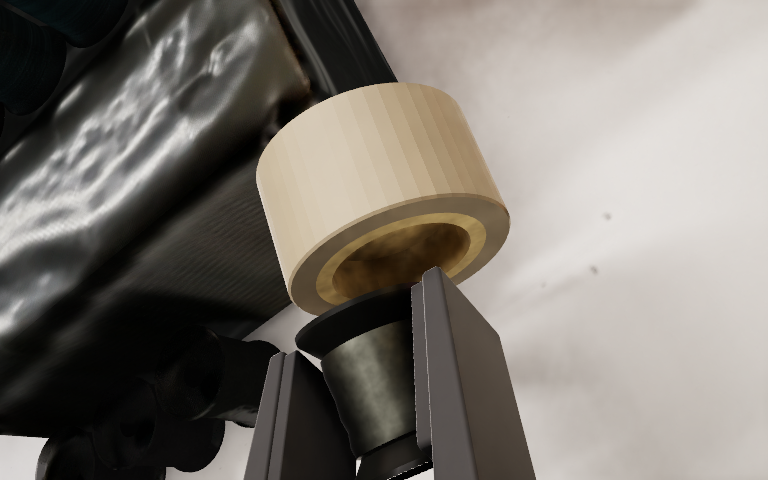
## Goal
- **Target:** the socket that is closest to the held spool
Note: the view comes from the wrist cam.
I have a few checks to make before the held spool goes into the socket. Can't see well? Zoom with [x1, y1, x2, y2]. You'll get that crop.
[110, 120, 470, 480]
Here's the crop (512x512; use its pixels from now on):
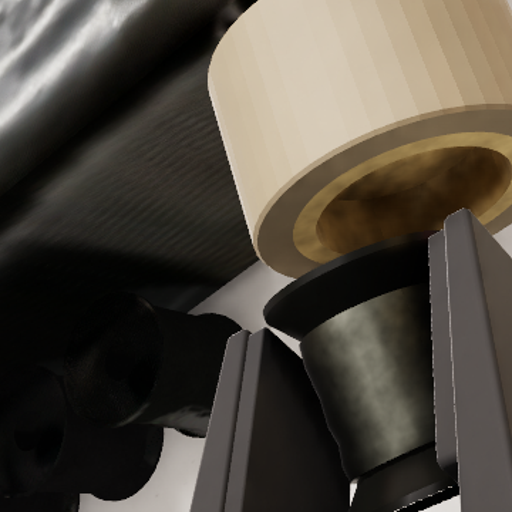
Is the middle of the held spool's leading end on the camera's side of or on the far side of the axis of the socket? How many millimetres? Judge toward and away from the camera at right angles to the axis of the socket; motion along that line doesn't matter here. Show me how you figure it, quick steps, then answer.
Leading end at (360, 277), socket at (415, 204)
Gap along the axis ≈ 7.8 mm
Pushed straight in, it lands at (345, 232)
Its miss has a component of 3.7 px away from the camera
Scale that way ≈ 2.75 px/mm
Offset = 3.7 / 2.75 = 1.3 mm
Final answer: far side, 1.3 mm
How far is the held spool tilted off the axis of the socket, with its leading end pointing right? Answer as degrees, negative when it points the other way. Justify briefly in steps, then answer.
Leading end at (360, 277)
30 mm back along its center line: (436, 467)
If it were straight, that would be at (423, 467)
The difference has a component of 12.0 px right
At about 7.12 px/mm, that's 12.0 / 7.12 = 1.7 mm
Its tail end leans asin(1.7 / 30) = 3° that way, so its leading end points left
Final answer: -3
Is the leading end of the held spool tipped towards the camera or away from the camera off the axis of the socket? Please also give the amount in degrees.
towards, 9°
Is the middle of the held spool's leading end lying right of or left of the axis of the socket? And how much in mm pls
left, 11.6 mm
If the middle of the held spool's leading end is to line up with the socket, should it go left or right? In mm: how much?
right, 11.6 mm
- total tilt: 9°
